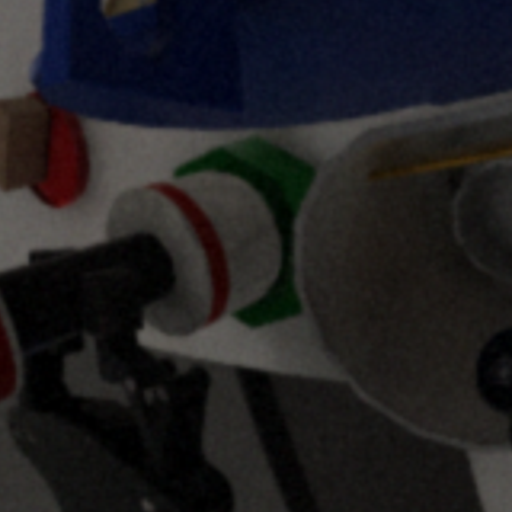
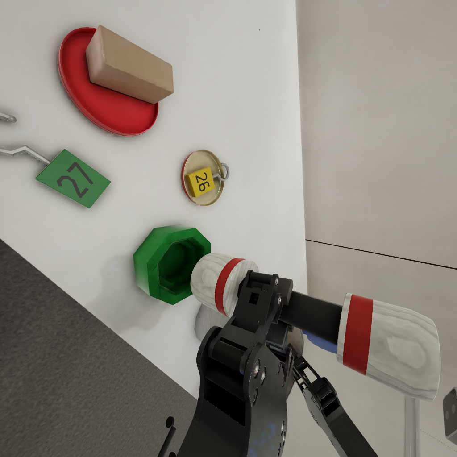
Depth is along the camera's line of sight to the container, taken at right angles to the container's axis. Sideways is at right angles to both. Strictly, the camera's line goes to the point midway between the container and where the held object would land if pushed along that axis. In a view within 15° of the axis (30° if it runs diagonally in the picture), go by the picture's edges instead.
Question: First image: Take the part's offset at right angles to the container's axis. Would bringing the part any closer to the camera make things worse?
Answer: Yes

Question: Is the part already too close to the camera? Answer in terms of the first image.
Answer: Yes

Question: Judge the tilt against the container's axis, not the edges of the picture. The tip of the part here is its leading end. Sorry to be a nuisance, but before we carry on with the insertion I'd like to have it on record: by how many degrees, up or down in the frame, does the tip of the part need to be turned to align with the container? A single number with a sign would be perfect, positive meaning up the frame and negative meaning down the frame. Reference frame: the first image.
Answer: +4°

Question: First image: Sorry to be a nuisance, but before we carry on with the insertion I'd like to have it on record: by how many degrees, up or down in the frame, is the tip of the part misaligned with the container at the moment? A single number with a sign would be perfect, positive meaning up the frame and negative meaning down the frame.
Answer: -4°

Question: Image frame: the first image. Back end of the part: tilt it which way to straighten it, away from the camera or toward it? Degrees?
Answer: Toward the camera, 2°

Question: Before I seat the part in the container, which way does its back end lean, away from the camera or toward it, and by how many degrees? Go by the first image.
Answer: Away from the camera, by 2 degrees.

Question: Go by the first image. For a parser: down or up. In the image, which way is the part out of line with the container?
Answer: up
